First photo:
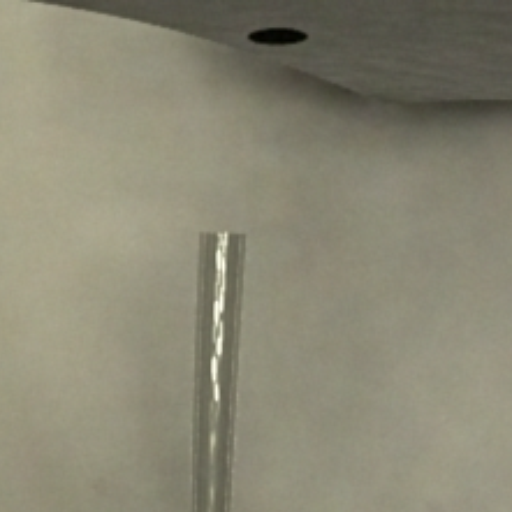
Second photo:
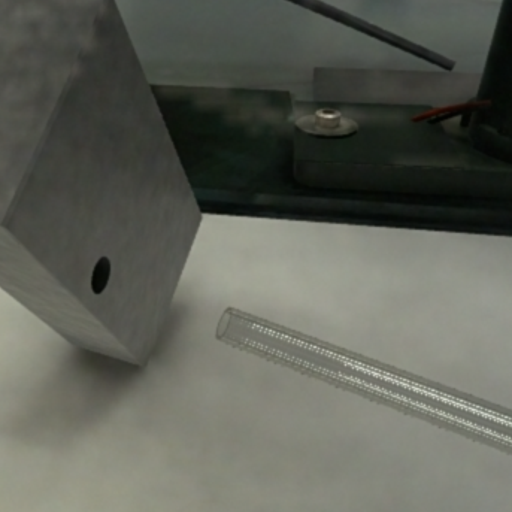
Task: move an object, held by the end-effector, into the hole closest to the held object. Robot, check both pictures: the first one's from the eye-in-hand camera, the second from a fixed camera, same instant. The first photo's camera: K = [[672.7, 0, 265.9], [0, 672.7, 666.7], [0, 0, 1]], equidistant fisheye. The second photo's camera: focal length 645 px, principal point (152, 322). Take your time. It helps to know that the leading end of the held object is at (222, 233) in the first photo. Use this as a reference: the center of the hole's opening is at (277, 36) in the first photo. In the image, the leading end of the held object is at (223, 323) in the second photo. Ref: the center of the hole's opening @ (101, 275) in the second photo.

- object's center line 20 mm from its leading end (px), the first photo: (215, 369)

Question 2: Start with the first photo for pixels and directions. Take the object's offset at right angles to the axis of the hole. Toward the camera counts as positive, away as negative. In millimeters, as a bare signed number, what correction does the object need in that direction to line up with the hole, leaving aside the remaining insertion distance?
-1.9
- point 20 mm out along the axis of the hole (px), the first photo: (280, 164)
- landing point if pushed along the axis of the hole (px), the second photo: (80, 285)
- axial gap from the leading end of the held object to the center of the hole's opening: 30.2 mm

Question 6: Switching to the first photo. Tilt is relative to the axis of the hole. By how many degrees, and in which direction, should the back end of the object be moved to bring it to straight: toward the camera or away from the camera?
3.2°, toward the camera
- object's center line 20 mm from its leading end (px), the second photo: (329, 363)
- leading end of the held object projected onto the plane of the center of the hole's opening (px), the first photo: (217, 34)

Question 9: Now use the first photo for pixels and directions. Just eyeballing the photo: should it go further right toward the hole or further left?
It should go further right.

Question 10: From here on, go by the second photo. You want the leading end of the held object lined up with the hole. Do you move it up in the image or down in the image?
up

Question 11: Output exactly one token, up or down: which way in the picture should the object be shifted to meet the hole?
up
